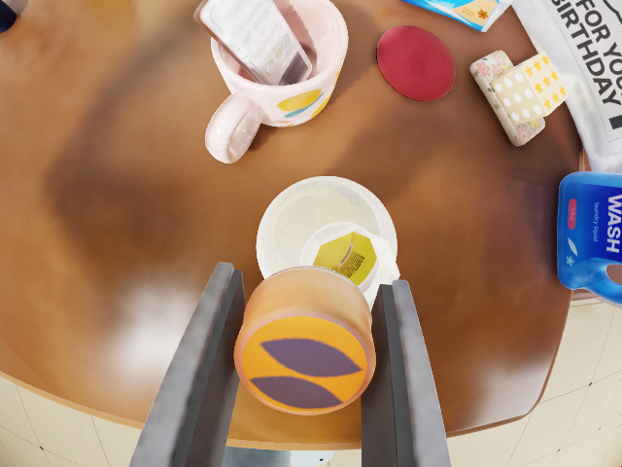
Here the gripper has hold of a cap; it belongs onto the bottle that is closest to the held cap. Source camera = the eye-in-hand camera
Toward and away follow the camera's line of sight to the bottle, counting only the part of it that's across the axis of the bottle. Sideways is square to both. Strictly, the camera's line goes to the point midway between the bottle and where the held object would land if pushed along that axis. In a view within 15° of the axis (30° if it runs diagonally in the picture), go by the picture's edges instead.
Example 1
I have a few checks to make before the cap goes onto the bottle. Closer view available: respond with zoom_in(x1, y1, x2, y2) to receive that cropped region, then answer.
zoom_in(140, 120, 480, 460)
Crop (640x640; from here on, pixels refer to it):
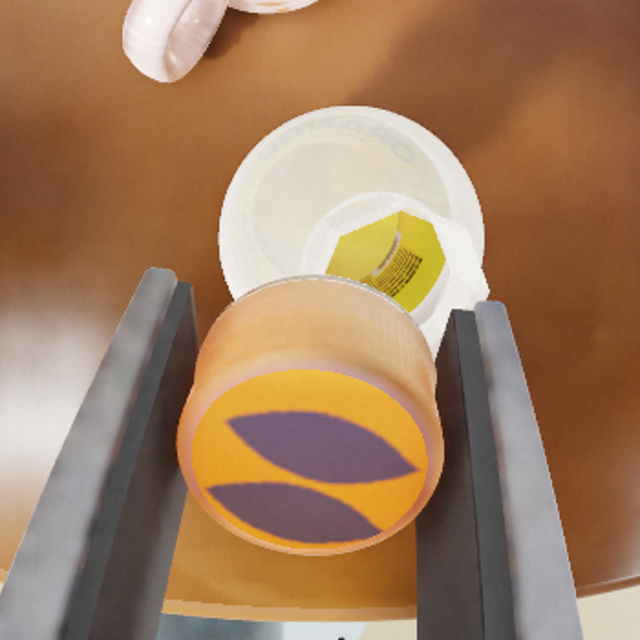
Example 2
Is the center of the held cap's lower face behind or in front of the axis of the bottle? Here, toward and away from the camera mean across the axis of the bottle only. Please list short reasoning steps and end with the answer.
Leading end at [316, 383], bottle at [400, 295]
Gap along the axis ≈ 5.7 mm
Pushed straight on, it lands at [313, 369]
Its miss has a component of 35.2 px away from the viewer
Scale that way ≈ 6.22 px/mm
Offset = 35.2 / 6.22 = 5.7 mm
=> behind
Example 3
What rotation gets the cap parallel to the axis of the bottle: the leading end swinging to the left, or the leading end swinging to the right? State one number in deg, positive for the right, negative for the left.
-8
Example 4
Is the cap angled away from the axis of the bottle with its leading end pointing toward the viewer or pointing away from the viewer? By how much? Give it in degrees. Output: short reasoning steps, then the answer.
Leading end at [316, 383]
10 mm back along its center line: [312, 422]
If it were straight, that would be at [320, 413]
The difference has a component of 6.2 px away from the viewer
At about 6.98 px/mm, that's 6.2 / 6.98 = 0.9 mm
Its tail end leans asin(0.9 / 10) = 5° that way, so its leading end points toward the viewer
=> toward, 5°
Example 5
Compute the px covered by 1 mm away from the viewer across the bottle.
6.3
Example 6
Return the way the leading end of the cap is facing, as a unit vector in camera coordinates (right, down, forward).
[0.04, -0.24, 0.97]
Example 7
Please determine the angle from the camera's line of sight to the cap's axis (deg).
31°
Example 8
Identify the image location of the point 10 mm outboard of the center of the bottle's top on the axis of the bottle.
[415, 314]
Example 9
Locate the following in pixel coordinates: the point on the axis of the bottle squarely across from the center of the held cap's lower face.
[408, 305]
